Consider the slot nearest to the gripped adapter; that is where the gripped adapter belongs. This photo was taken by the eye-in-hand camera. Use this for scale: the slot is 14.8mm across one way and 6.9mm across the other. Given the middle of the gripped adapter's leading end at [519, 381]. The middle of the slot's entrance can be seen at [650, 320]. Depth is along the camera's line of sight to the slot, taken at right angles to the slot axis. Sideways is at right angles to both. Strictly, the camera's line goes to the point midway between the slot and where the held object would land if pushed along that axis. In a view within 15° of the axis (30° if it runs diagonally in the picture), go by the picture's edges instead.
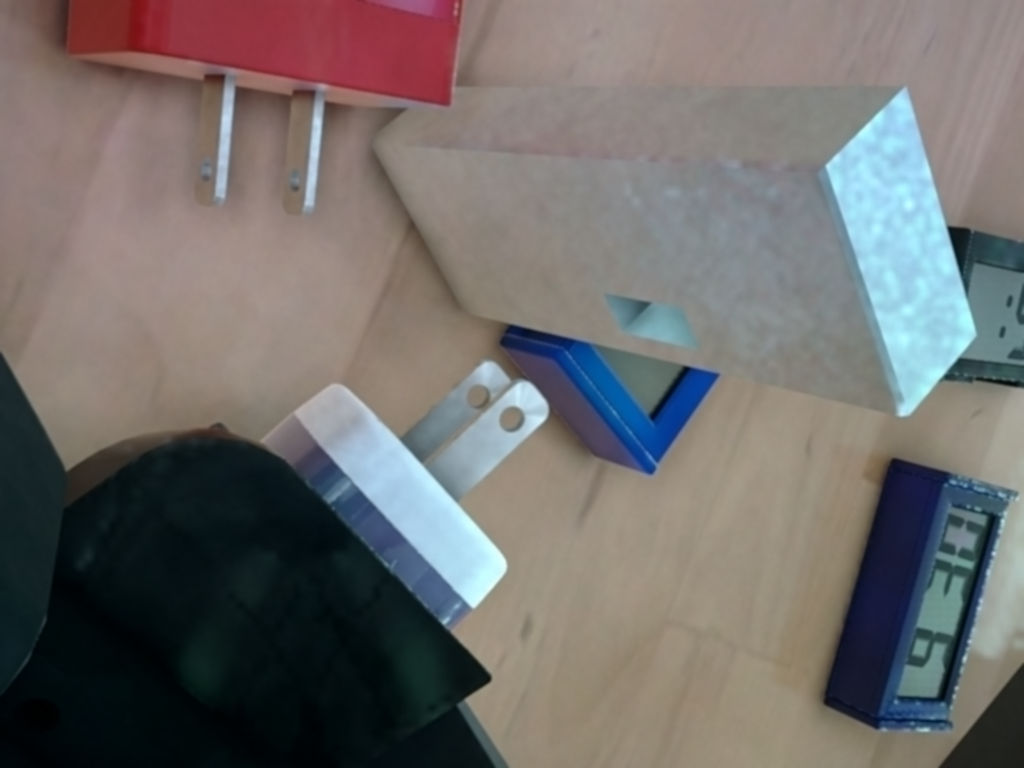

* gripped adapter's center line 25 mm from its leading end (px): [373, 516]
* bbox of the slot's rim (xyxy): [603, 293, 700, 349]
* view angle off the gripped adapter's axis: 83 degrees
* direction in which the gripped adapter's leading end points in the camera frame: [0.73, -0.67, 0.12]
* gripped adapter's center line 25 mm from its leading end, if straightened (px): [379, 514]
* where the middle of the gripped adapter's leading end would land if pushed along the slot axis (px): [615, 289]
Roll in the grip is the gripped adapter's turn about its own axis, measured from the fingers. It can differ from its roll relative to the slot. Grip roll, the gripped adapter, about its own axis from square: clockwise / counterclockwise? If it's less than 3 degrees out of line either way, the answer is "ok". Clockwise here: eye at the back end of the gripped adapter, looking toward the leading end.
counterclockwise
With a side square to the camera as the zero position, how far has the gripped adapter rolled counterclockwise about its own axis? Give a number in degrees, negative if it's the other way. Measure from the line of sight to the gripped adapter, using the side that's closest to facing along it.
-23
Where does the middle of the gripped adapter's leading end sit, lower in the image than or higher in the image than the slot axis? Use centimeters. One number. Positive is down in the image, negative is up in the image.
-0.61
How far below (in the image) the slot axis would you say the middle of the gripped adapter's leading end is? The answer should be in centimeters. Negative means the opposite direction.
-0.61
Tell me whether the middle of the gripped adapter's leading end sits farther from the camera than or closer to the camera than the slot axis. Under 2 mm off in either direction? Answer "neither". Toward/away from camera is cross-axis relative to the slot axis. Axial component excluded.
neither
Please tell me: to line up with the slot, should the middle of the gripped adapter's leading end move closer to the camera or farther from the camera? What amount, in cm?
closer, 0.09 cm
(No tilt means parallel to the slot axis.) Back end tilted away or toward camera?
away
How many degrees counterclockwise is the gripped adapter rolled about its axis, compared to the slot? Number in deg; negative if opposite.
+11
